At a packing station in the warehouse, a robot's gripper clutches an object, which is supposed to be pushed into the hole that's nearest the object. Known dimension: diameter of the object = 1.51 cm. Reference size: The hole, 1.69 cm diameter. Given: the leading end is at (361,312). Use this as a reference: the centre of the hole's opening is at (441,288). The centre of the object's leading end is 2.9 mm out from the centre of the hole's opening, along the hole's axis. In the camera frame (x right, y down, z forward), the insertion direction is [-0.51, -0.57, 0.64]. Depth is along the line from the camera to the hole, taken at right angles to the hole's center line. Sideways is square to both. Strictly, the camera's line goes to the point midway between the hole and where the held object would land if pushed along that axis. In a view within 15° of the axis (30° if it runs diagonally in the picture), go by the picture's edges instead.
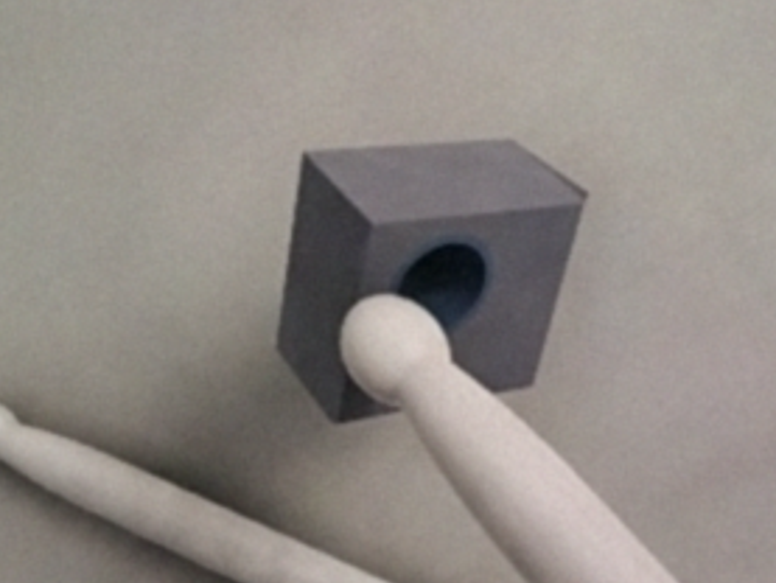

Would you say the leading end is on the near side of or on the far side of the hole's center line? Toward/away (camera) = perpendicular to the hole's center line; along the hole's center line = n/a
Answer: Near side

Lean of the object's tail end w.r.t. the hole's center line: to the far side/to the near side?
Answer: Far side

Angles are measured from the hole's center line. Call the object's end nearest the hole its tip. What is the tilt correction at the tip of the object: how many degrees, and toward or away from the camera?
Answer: 7° away from the camera

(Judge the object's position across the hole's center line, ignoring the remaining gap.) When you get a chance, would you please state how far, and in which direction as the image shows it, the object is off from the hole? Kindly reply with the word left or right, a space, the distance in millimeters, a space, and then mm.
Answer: left 11.9 mm

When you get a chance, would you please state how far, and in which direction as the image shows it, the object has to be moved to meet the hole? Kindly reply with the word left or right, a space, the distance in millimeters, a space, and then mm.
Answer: right 11.9 mm
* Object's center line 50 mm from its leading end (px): (556,533)
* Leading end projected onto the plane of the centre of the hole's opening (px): (352,302)
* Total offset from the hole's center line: 16.3 mm
